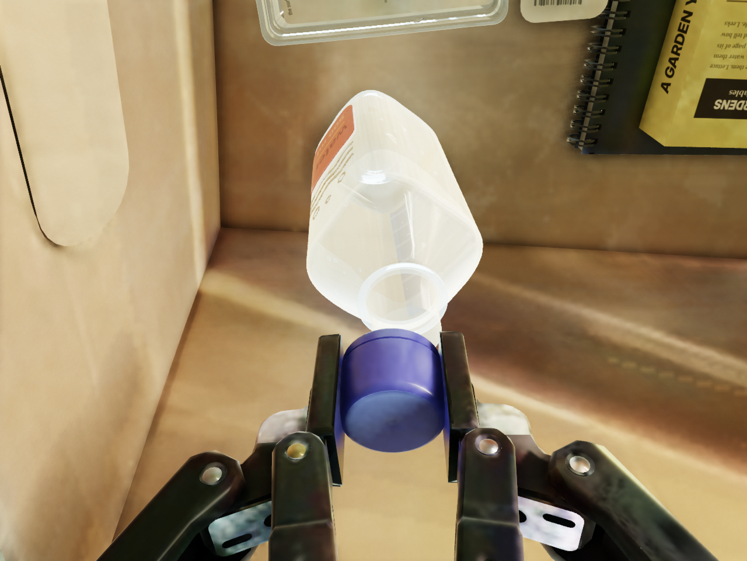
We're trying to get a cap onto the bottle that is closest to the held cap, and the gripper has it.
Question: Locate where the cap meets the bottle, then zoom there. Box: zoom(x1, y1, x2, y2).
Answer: zoom(260, 190, 490, 420)
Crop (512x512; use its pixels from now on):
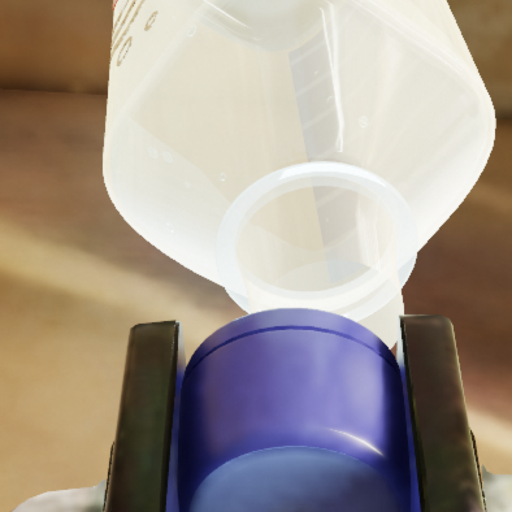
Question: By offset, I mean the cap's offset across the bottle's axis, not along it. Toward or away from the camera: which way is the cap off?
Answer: Toward the camera
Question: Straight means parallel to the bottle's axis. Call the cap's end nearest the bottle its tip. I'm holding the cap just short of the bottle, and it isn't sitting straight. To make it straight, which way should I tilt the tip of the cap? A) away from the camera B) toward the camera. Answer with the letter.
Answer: A
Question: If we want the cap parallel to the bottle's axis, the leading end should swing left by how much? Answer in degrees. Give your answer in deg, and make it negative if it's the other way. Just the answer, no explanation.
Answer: 5
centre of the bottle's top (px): x=329, y=321
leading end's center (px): x=292, y=386
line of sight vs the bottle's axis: 40 degrees
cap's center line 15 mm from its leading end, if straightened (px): x=303, y=468
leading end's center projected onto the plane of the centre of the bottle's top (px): x=279, y=282
